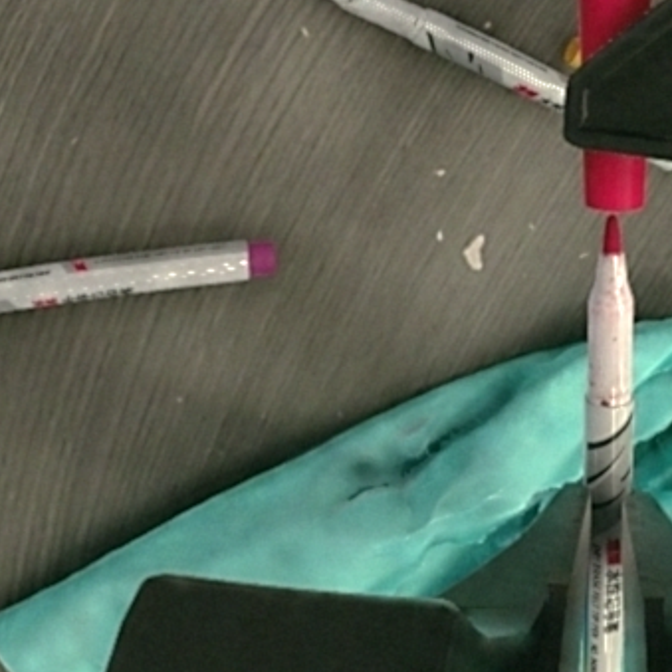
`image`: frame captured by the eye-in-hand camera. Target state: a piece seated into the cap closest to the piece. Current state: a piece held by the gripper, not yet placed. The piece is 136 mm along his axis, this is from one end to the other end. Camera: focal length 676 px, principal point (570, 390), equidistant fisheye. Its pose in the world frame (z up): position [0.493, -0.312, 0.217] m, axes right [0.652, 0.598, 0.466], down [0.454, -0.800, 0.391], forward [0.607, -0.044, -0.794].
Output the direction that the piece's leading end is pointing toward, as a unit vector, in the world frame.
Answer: [-0.67, 0.74, -0.02]
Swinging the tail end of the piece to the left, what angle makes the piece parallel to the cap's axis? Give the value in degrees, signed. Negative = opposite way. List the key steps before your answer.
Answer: Leading end at (612, 214)
50 mm back along its center line: (607, 457)
If it were straight, that would be at (608, 449)
The difference has a component of 0.9 px to the left
At about 4.8 px/mm, that's 0.9 / 4.8 = 0.2 mm
Its tail end leans asin(0.2 / 50) = 0° that way
=> 0
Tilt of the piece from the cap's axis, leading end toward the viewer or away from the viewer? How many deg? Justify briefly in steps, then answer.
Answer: Leading end at (612, 214)
50 mm back along its center line: (607, 457)
If it were straight, that would be at (608, 449)
The difference has a component of 9.0 px toward the viewer
At about 2.69 px/mm, that's 9.0 / 2.69 = 3.3 mm
Its tail end leans asin(3.3 / 50) = 4° that way, so its leading end points away from the viewer
=> Away, 4°
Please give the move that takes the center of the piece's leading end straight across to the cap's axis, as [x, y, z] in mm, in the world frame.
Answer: [0.1, 0.1, 0.3]
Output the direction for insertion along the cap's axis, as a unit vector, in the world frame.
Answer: [-0.70, 0.72, 0.03]
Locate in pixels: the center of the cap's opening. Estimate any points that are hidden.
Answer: (614, 205)
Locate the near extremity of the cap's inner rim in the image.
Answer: (614, 211)
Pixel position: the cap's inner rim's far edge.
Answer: (614, 199)
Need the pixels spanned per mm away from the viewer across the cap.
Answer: 1.3
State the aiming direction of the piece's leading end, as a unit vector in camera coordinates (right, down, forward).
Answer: [0.00, -0.91, -0.42]
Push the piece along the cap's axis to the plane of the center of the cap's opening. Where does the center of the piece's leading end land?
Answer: (612, 204)
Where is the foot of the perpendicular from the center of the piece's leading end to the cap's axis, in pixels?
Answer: (614, 214)
